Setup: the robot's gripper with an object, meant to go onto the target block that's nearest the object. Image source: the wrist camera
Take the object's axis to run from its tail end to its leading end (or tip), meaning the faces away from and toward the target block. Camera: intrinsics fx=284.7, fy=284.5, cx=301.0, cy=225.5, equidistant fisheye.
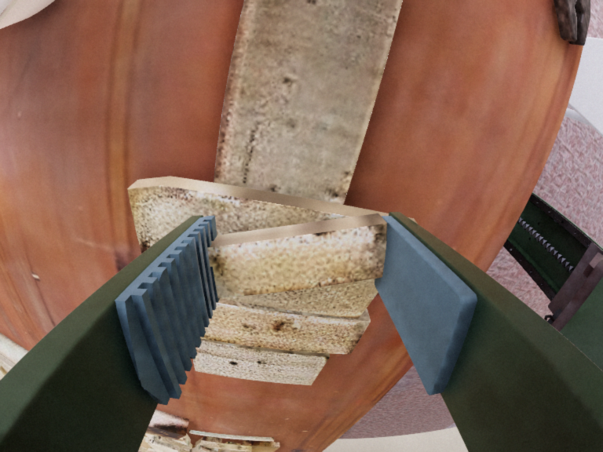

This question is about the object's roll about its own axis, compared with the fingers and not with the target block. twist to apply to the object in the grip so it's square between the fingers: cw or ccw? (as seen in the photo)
cw

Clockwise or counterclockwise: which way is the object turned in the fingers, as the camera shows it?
counterclockwise

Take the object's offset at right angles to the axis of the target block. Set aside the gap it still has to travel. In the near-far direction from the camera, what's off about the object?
It's too near the camera.

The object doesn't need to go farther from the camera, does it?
Yes, it does.

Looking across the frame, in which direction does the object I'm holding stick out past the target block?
To the right.

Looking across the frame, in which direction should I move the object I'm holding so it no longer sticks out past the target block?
To the left.

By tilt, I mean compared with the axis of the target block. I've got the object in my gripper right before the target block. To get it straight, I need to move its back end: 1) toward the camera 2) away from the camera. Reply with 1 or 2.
2

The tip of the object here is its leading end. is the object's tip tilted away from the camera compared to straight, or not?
yes
